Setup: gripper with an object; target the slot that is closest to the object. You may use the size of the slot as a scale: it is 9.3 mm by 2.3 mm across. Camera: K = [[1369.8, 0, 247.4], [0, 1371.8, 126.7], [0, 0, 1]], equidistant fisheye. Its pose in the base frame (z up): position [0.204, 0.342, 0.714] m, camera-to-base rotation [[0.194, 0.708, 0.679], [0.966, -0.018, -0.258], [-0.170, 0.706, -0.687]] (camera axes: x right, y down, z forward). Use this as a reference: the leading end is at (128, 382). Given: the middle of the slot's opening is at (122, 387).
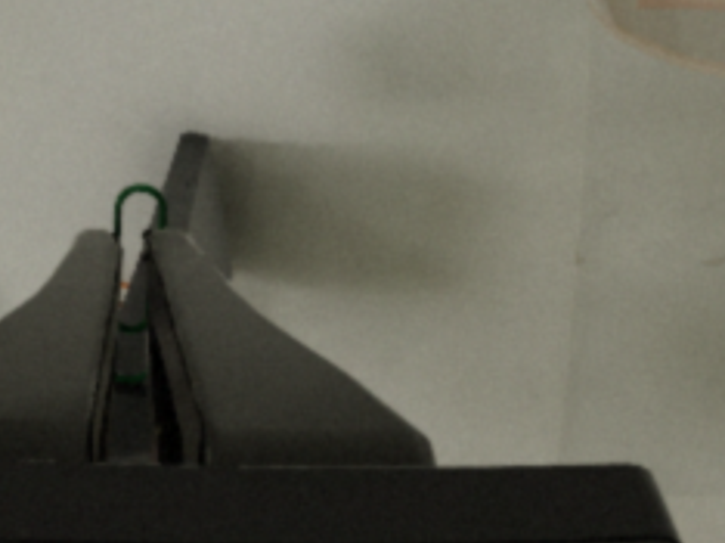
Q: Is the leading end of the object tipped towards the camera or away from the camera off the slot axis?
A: Towards
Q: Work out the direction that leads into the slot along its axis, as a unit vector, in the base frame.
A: [1.00, -0.09, 0.00]
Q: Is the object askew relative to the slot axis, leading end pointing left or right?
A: Left
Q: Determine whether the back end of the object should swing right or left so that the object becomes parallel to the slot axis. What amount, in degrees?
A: Left, 16°
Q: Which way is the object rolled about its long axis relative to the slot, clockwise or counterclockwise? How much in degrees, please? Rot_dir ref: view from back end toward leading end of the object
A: Counterclockwise, 14°
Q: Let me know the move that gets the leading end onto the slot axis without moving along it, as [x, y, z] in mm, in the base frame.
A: [-0.1, -0.8, 0.6]
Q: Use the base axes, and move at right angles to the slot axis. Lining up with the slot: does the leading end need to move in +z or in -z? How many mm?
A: +z, 0.6 mm
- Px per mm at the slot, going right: 7.0
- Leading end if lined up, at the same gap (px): (121, 385)
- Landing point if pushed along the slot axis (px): (129, 384)
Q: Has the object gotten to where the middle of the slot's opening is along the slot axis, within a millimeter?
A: Yes
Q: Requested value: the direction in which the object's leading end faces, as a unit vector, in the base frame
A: [0.90, -0.19, 0.39]
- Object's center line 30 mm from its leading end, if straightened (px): (88, 246)
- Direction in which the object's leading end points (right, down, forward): [-0.08, 0.92, 0.39]
